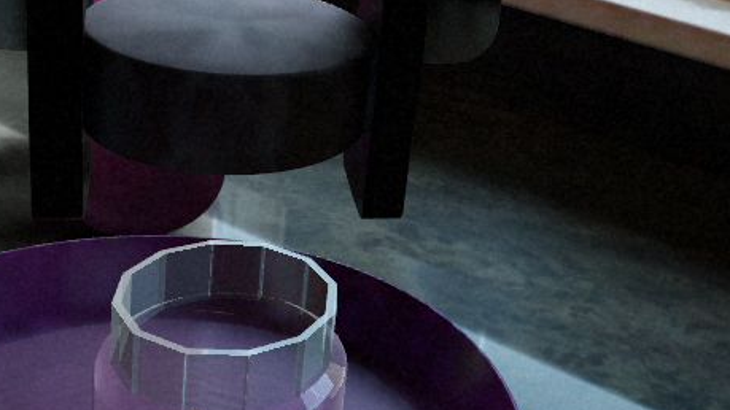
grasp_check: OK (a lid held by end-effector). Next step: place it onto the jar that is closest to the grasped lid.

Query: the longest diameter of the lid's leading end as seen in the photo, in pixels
287
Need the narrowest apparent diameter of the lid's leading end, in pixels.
111
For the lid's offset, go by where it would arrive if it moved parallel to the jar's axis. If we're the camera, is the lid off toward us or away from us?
toward us
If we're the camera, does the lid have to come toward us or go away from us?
away from us
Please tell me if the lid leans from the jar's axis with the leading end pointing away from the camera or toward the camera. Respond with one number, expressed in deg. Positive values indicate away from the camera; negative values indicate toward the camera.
1
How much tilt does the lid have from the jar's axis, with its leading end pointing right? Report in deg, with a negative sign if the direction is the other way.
1
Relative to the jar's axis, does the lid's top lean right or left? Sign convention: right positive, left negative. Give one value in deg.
-1
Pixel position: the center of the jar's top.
[229, 293]
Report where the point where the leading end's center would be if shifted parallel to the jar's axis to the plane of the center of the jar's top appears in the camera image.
[215, 301]
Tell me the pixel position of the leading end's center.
[227, 114]
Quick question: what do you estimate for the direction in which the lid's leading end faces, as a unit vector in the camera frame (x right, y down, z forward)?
[-0.15, 0.92, 0.35]
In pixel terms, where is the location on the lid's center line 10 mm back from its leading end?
[230, 54]
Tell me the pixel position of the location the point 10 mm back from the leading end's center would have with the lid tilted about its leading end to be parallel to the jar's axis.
[230, 54]
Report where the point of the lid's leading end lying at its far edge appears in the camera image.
[231, 65]
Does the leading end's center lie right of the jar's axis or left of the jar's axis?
left
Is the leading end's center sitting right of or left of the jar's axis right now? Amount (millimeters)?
2.2 mm left
